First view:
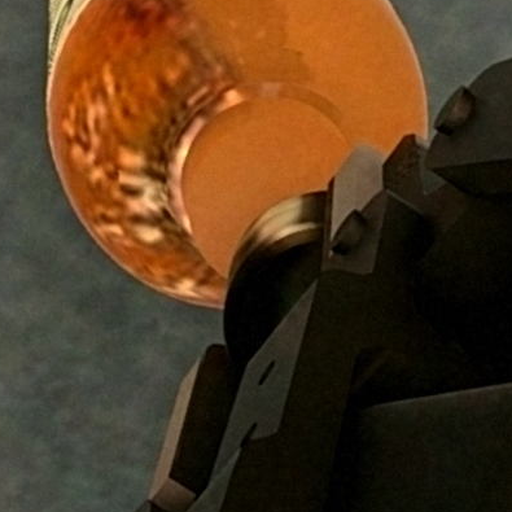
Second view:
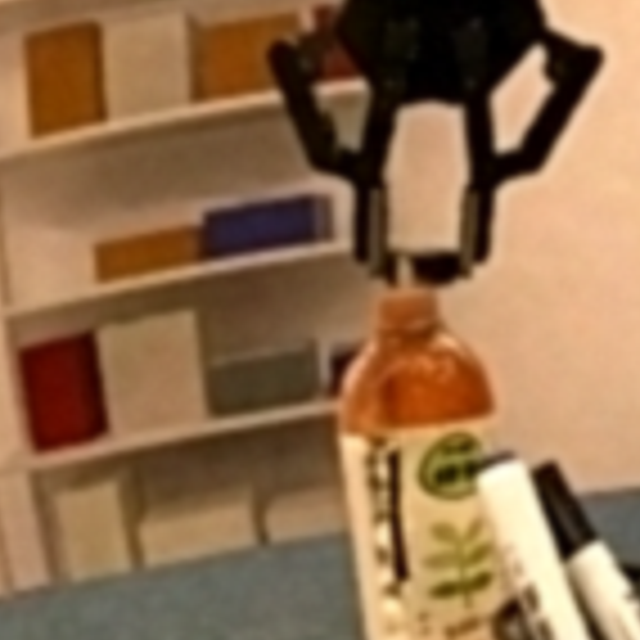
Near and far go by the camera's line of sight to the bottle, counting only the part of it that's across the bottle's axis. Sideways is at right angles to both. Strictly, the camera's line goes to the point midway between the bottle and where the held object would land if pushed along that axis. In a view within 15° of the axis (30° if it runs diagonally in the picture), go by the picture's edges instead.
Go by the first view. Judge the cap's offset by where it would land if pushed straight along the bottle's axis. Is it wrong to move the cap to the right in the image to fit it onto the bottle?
Yes
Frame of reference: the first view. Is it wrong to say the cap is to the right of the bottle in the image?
No
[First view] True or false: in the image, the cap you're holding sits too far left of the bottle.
False
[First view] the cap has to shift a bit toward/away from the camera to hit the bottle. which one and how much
toward, 13.5 mm
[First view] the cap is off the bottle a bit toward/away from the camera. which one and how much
away, 13.5 mm
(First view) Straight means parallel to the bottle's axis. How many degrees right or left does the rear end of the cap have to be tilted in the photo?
8° right.
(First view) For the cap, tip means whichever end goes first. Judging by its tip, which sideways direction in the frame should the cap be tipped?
Left
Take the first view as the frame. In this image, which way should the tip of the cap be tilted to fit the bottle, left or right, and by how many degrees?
Left, 8 degrees
